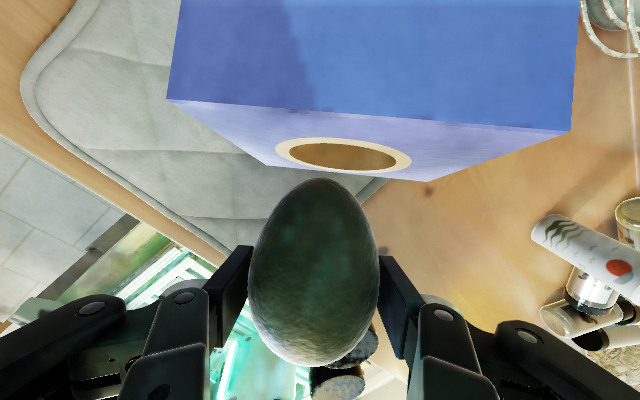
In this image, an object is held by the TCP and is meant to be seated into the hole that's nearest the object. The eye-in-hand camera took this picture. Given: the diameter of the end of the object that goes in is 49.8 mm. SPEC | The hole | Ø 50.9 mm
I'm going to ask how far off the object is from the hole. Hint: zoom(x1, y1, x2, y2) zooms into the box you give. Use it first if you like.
zoom(160, 40, 520, 400)
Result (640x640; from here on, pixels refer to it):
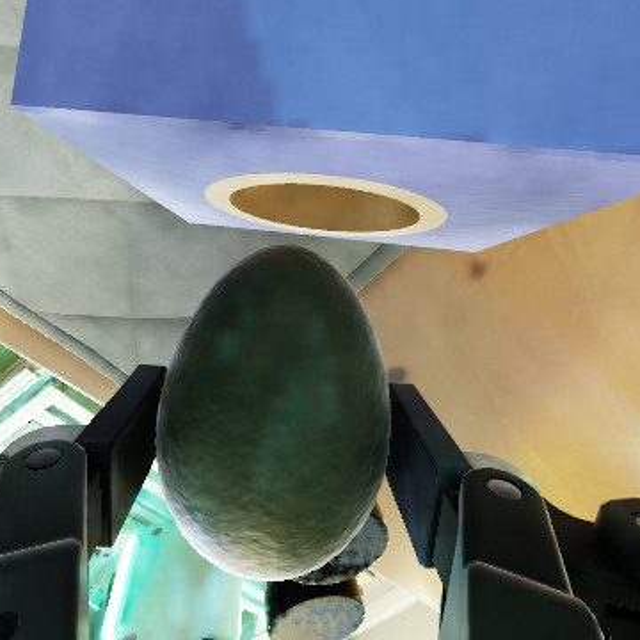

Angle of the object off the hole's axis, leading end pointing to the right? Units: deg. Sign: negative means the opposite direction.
-1

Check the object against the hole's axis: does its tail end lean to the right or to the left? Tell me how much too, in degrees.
Right, 1°

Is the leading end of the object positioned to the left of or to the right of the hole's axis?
Left

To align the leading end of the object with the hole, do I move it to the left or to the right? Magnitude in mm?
Right, 7 mm

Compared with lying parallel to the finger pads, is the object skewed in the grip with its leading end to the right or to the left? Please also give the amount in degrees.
Right, 1°

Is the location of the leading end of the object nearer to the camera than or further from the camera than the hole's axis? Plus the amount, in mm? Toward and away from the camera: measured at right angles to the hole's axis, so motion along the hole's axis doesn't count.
Nearer, 2 mm

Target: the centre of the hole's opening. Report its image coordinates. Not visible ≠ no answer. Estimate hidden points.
x=322, y=212

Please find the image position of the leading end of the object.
x=291, y=243

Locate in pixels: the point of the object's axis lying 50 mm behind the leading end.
x=272, y=432

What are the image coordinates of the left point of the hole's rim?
x=230, y=202

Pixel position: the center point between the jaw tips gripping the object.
x=275, y=399

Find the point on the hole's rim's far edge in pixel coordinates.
x=317, y=229

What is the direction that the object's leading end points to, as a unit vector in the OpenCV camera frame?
[0.10, -0.99, 0.04]

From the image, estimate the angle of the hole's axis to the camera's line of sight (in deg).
77°

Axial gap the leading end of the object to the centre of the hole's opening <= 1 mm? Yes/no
No

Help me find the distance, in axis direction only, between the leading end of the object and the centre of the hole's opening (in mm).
10 mm

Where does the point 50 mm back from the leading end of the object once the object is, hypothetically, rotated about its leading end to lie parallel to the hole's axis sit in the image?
x=268, y=432

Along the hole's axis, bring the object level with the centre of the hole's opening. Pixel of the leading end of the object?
x=295, y=207

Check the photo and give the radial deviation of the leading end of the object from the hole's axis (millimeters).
8 mm
